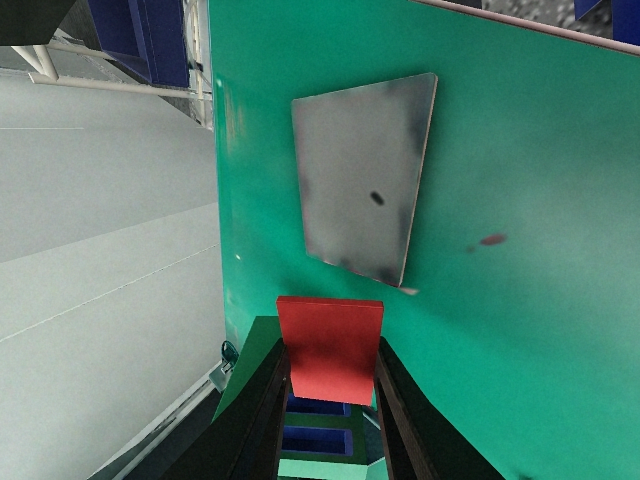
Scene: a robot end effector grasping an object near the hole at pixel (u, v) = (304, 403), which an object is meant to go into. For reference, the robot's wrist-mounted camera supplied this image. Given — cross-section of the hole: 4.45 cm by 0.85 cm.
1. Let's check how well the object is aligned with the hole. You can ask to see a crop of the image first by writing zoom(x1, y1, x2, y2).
zoom(210, 230, 450, 470)
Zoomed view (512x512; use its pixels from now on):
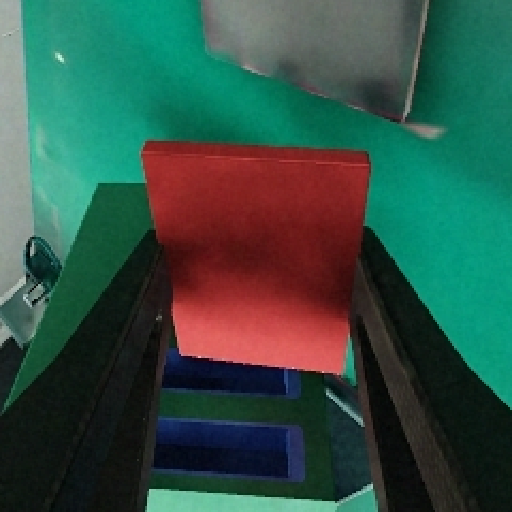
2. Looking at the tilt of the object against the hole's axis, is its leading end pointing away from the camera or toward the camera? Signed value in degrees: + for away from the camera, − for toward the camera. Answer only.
-1
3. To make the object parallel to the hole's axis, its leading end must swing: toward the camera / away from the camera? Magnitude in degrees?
Away, 1°
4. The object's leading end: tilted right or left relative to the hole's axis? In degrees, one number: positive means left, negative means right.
0
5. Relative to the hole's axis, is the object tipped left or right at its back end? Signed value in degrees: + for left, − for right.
0
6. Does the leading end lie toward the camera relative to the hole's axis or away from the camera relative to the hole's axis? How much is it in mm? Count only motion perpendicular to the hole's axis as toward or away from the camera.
Toward, 4 mm
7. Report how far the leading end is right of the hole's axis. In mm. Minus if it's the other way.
15
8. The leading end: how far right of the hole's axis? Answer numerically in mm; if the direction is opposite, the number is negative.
15
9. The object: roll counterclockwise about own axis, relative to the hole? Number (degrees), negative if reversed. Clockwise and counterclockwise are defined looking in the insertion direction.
-4
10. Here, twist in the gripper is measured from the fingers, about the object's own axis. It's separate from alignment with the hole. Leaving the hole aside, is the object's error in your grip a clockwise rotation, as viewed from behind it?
Yes
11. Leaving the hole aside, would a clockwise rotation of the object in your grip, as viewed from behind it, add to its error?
Yes
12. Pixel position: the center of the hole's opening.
(202, 370)
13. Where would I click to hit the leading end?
(260, 356)
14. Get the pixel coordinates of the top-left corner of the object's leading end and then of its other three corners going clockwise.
(183, 338), (342, 357), (344, 376), (179, 356)
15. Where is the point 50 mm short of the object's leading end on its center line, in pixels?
(254, 220)
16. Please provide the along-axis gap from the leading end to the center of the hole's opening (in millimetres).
11 mm
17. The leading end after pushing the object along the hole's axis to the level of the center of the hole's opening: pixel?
(260, 378)
